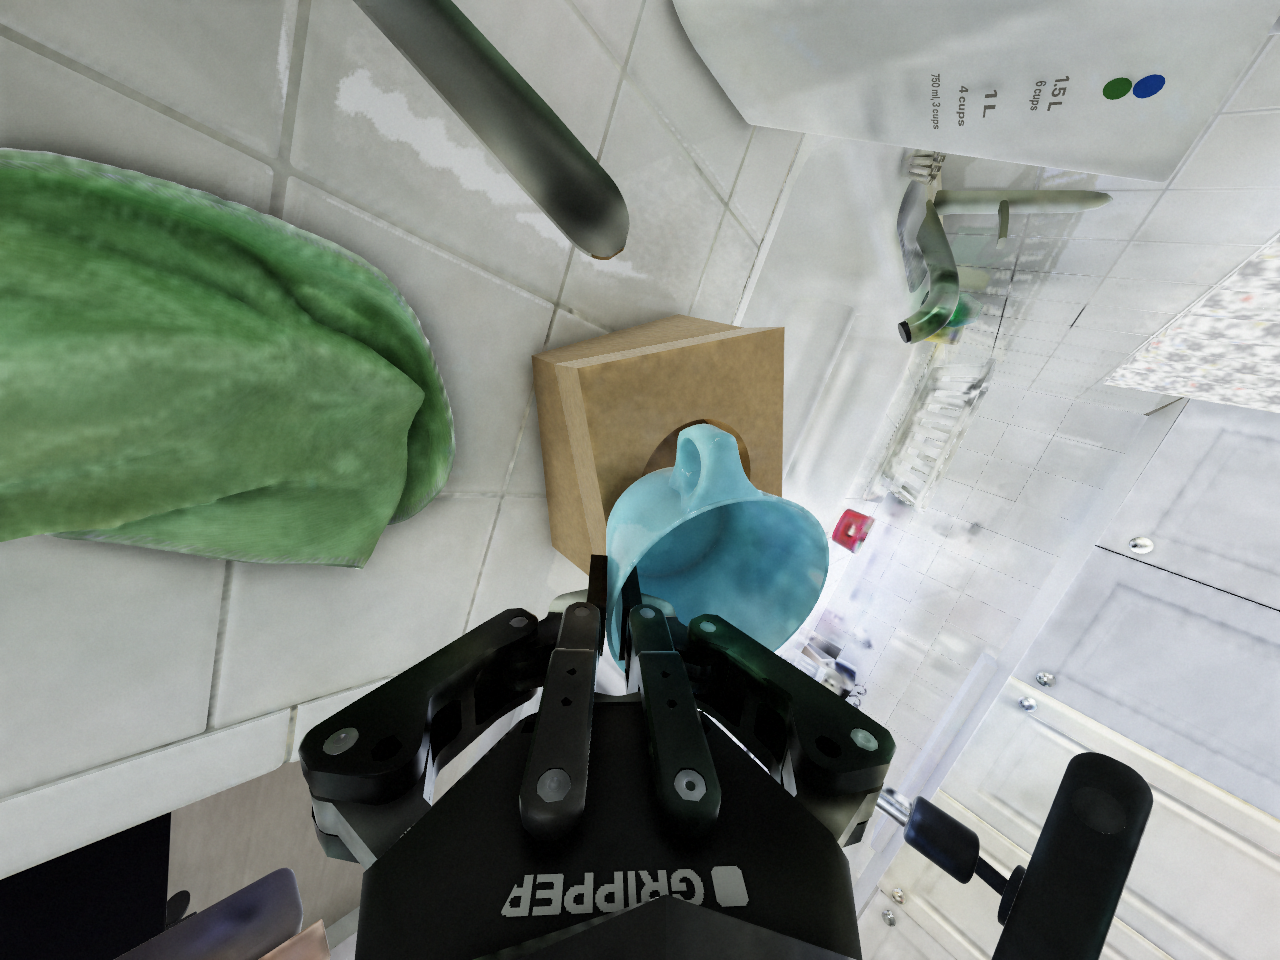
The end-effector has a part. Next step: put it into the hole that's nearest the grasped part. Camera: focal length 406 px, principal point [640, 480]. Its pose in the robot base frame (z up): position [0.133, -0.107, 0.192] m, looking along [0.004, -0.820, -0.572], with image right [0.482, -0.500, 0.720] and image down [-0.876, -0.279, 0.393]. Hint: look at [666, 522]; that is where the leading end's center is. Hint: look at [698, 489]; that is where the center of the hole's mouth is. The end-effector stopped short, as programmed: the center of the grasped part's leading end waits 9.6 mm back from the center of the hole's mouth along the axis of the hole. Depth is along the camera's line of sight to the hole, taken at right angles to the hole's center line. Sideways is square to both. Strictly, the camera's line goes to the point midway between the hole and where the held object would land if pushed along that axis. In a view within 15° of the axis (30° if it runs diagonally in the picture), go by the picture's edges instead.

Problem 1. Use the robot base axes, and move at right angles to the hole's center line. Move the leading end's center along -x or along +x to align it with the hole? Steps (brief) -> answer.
Move down in the image ≈ -24.8 mm, along [-1.00, 0.01, -0.03]
Move farther from the camera ≈ 16.1 mm, along [-0.02, -0.94, 0.35]
x: -24.8 × -1.0 + 16.1 × -0.02 = 24.5 mm
So: +x
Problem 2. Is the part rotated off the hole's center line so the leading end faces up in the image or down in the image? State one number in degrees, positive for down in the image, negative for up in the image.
-13
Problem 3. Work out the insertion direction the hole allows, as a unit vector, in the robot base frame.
[0.02, -0.35, -0.94]
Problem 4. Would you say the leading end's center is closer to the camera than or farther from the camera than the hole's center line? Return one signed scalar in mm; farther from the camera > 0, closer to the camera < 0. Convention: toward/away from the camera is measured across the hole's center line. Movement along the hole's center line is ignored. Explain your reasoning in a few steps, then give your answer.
Leading end at [666, 522], hole at [698, 489]
Gap along the axis ≈ 9.6 mm
Pushed straight in, it lands at [657, 515]
Its miss has a component of 21.7 px closer to the camera
Scale that way ≈ 1.35 px/mm
Offset = 21.7 / 1.35 = 16.1 mm
So: -16.1
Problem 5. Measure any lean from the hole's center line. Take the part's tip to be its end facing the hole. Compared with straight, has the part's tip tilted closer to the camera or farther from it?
Farther from the camera.
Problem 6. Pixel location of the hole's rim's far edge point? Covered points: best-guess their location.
[738, 514]
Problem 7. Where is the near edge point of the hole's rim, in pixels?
[649, 457]
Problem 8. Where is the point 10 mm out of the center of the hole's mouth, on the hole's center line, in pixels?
[709, 494]
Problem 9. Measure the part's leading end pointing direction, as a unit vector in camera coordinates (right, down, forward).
[-0.31, -0.44, 0.84]
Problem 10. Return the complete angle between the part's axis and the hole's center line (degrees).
14
